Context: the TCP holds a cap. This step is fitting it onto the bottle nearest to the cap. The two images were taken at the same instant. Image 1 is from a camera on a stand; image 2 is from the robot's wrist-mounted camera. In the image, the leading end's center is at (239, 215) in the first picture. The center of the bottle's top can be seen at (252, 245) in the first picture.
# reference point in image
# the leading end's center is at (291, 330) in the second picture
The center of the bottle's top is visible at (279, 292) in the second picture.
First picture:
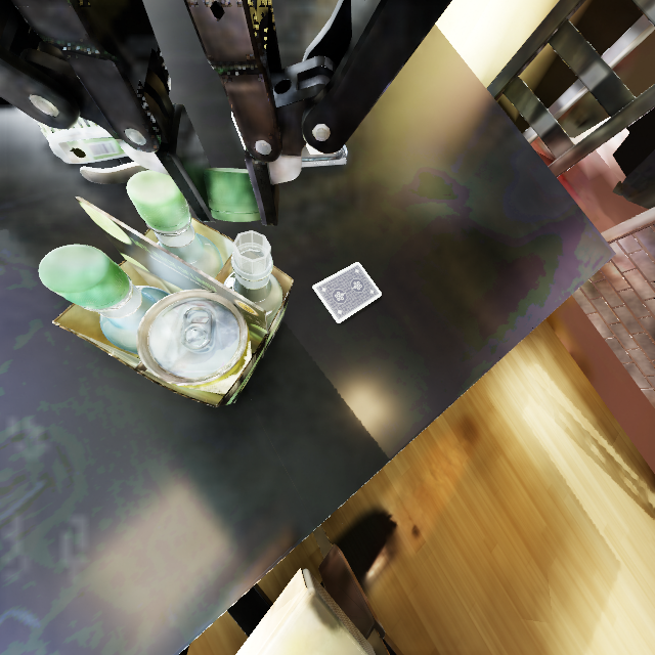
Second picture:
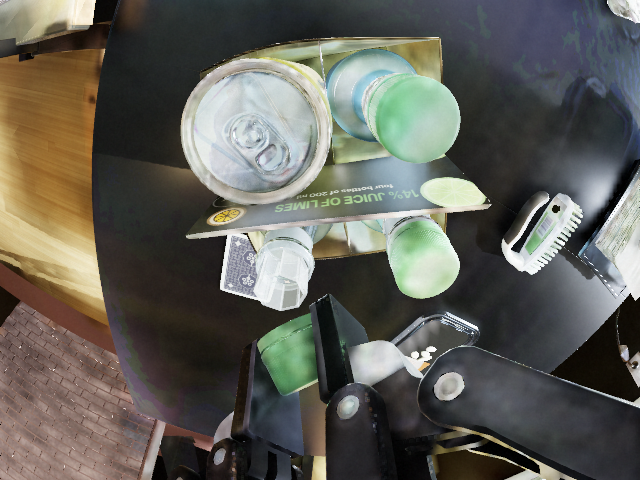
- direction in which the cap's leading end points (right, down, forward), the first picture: [-0.07, 0.80, 0.59]
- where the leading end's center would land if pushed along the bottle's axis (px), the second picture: (295, 290)
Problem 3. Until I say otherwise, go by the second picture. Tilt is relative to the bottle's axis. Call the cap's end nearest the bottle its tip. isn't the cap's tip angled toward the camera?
yes
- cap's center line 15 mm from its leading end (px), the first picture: (234, 179)
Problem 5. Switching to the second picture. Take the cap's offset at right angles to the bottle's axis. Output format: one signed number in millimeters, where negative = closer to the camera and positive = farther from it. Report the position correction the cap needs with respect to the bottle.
2.7
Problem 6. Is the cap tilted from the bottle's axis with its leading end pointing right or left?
left
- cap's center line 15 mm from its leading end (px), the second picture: (312, 370)
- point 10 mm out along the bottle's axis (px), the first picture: (251, 234)
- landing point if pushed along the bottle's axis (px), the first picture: (241, 240)
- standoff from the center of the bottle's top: 19.5 mm
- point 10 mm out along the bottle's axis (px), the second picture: (276, 312)
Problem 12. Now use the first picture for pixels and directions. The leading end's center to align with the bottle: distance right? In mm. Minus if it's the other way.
5.6
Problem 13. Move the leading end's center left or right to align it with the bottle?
right
